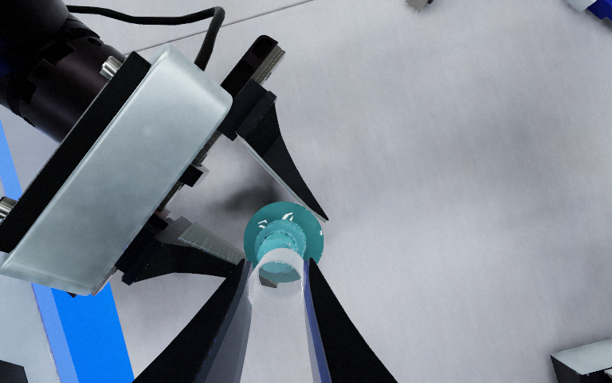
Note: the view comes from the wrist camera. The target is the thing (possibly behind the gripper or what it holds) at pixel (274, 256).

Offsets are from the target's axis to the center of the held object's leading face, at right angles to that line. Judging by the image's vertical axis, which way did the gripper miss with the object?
Down
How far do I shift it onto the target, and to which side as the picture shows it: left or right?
3.4 mm to the left
